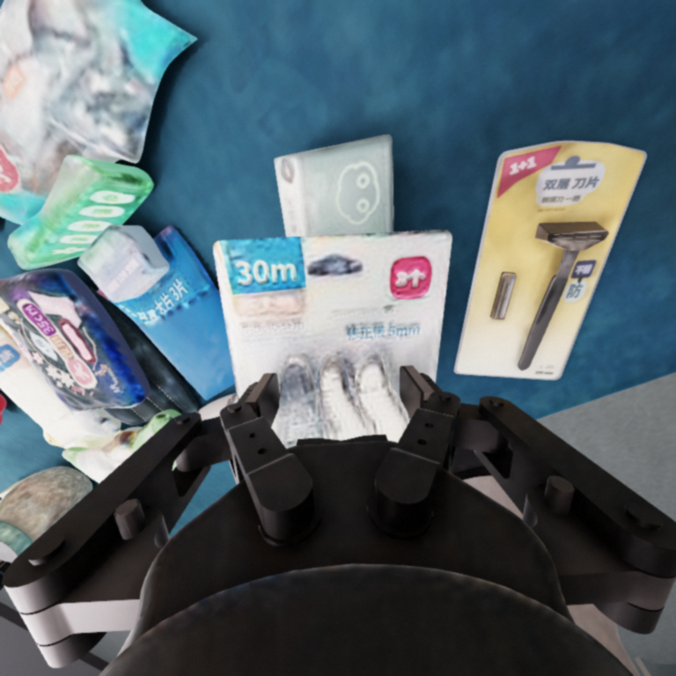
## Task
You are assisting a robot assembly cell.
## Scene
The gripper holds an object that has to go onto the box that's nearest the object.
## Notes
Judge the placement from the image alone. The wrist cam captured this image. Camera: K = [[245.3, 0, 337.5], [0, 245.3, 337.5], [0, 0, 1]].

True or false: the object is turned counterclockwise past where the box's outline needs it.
False
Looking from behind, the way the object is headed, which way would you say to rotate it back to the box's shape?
Counterclockwise.
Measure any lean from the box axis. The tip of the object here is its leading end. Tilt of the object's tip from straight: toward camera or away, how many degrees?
Away, 10°
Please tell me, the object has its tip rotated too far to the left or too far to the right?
Too far to the left.
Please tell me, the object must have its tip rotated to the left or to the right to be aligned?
To the right.
